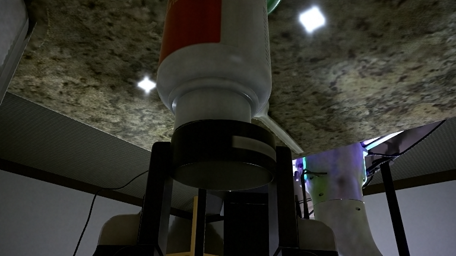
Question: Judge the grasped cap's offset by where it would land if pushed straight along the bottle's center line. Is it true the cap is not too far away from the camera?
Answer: Yes
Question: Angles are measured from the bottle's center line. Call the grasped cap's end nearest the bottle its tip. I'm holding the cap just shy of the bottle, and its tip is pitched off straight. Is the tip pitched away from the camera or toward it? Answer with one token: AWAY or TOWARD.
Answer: TOWARD
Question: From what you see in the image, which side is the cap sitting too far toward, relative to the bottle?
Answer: The right
